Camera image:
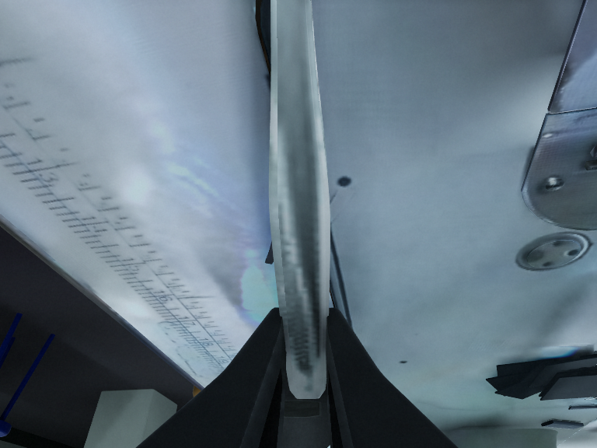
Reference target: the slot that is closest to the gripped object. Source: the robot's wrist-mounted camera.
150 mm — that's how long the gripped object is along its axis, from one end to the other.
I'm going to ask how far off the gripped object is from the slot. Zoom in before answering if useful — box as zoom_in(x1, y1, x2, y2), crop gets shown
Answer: zoom_in(240, 288, 400, 448)
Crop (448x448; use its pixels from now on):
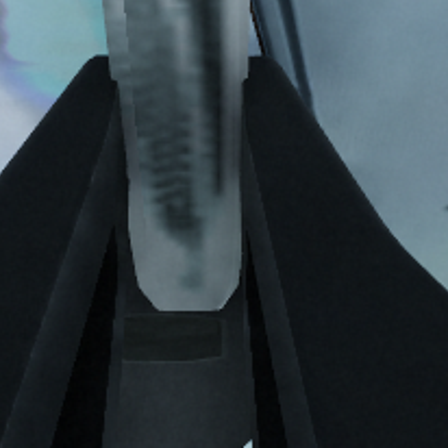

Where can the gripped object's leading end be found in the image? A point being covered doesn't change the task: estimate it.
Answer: [188, 295]

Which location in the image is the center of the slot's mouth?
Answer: [165, 338]

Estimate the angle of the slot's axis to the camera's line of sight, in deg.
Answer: 11°

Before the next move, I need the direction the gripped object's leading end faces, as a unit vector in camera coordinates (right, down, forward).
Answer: [0.03, 0.74, 0.67]

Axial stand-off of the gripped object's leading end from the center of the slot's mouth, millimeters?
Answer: Can't tell exactly when looking along the axis: about 0 to 7 mm. A look from the side would help.

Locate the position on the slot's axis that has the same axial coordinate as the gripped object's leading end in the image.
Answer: [164, 346]

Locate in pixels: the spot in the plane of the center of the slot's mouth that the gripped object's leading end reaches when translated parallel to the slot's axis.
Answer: [189, 289]

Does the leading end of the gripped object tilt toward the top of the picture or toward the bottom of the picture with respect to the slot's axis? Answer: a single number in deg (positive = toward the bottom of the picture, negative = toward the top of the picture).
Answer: 35

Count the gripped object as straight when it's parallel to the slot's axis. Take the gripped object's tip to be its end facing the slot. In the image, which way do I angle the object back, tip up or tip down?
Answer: Tip up

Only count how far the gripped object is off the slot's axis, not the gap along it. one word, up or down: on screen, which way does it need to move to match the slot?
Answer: down

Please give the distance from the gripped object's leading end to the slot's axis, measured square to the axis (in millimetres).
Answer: 5.9 mm
